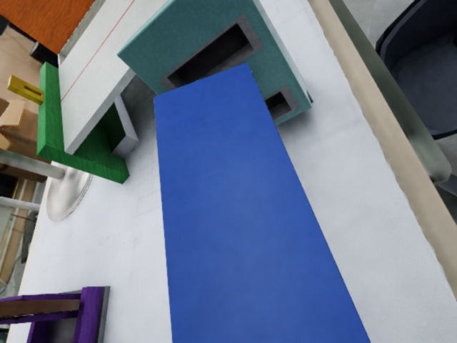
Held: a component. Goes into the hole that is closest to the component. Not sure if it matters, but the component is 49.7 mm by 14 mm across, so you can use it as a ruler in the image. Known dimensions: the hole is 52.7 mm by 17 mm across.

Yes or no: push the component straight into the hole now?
No. Tilt the component's back end 15 deg left and 5 deg toward the camera, pivoting on its leading end. Twist it 21 deg counterclockwise, as seen from its back end. Then slide it straight in.
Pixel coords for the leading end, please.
[204, 90]
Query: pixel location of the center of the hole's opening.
[208, 64]
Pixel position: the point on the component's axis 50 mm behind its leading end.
[223, 168]
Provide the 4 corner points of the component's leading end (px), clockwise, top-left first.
[153, 96], [247, 61], [252, 84], [165, 115]
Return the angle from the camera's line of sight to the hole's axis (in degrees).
26 deg
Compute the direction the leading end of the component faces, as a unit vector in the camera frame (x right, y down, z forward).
[-0.21, -0.81, 0.55]
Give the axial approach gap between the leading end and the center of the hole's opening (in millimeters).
28.7 mm
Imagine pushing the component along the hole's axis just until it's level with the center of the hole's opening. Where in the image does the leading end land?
[208, 64]
